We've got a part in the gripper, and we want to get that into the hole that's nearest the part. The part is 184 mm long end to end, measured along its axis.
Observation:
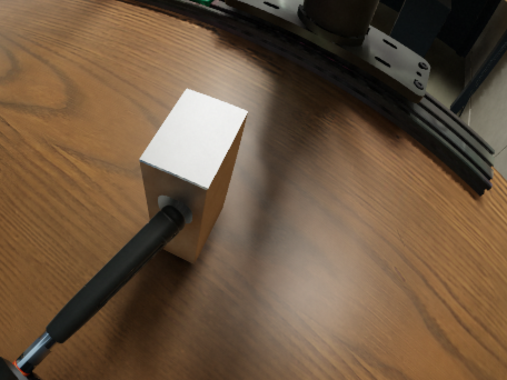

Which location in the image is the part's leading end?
(179, 212)

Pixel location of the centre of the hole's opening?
(175, 210)

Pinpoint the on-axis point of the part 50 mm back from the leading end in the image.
(101, 289)

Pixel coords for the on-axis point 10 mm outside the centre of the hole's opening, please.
(165, 227)

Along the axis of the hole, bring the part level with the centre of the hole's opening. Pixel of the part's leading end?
(181, 208)

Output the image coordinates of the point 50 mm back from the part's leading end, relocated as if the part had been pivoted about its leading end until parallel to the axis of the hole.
(124, 309)

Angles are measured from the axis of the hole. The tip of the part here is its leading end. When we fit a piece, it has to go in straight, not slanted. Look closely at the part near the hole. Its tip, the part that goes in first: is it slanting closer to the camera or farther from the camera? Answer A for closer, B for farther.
A

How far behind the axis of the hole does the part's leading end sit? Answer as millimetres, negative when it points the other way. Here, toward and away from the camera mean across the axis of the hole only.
-6

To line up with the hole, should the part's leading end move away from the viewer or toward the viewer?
Away

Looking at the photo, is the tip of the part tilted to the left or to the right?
To the right.

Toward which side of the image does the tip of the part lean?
Right
